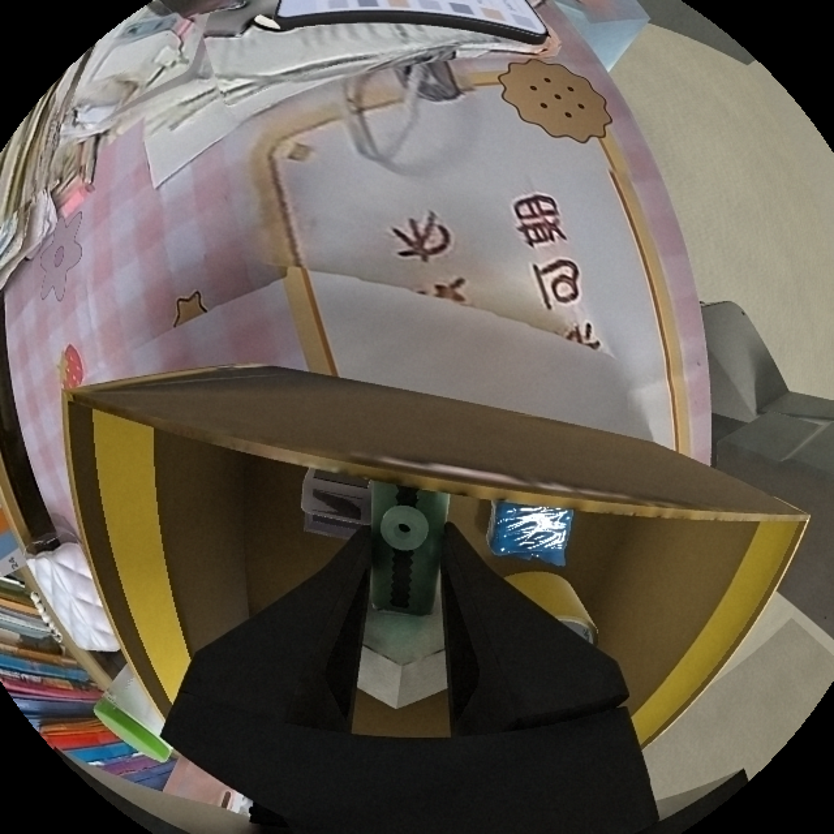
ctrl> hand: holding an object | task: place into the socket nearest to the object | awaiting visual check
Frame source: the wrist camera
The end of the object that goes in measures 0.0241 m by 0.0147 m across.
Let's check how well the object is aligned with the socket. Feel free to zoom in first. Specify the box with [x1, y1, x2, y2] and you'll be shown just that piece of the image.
[280, 440, 520, 680]
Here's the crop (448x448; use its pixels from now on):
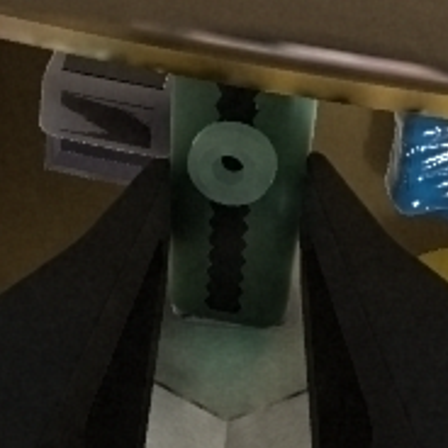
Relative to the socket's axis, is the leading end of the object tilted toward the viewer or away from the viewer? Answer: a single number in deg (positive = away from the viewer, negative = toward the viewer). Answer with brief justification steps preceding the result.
Leading end at (229, 308)
30 mm back along its center line: (238, 190)
If it were straight, that would be at (242, 191)
The difference has a component of 0.9 px away from the viewer
At about 2.82 px/mm, that's 0.9 / 2.82 = 0.3 mm
Its rear end leans asin(0.3 / 30) = 1° that way, so its leading end points toward the viewer
=> -1
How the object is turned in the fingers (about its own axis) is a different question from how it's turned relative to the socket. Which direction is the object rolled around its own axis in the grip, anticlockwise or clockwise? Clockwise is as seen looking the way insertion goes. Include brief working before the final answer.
Across its leading end, its midline runs from (180, 298) to (279, 317)
Square in the fingers, that would run from (178, 304) to (280, 310)
So it's rolled about 11° clockwise
=> clockwise
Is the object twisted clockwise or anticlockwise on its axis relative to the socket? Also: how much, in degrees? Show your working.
Across its leading end, its midline runs from (180, 298) to (279, 317)
Matched to the socket, that would run from (178, 304) to (280, 310)
So it's rolled about 11° clockwise
=> clockwise, 11 deg
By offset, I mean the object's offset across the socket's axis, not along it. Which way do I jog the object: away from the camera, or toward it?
away
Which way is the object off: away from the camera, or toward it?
toward
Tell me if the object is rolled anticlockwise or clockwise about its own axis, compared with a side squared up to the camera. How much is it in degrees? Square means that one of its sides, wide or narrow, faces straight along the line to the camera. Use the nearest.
clockwise, 10 deg
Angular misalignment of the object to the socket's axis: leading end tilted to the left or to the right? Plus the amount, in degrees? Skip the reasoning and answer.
right, 1 deg
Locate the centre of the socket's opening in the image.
(232, 300)
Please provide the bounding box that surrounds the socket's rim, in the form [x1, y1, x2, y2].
[172, 275, 291, 326]
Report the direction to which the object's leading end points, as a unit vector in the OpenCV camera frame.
[-0.08, 0.98, 0.18]
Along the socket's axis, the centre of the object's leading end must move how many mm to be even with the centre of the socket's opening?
0.3 mm
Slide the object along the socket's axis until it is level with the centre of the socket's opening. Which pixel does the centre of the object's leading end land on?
(229, 309)
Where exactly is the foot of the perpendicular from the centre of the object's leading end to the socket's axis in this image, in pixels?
(232, 299)
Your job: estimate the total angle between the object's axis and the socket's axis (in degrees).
1 deg
